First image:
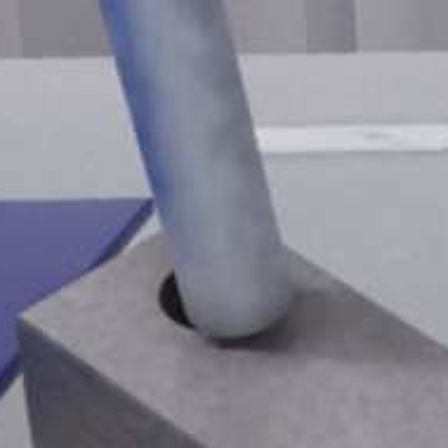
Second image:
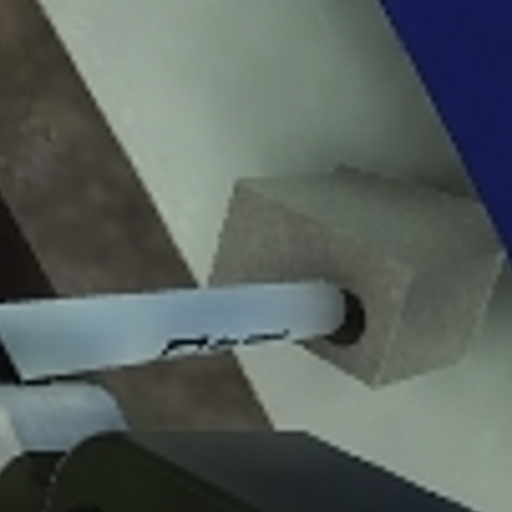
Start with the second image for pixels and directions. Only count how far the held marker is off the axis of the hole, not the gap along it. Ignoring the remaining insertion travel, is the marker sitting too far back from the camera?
Yes.

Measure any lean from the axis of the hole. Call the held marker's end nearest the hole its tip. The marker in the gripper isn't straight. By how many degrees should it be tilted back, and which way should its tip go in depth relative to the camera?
8°, tip toward the camera

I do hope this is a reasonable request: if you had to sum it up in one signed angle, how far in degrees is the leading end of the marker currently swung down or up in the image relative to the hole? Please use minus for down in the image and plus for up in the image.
-2°

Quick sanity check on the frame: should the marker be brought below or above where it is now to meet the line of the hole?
Below
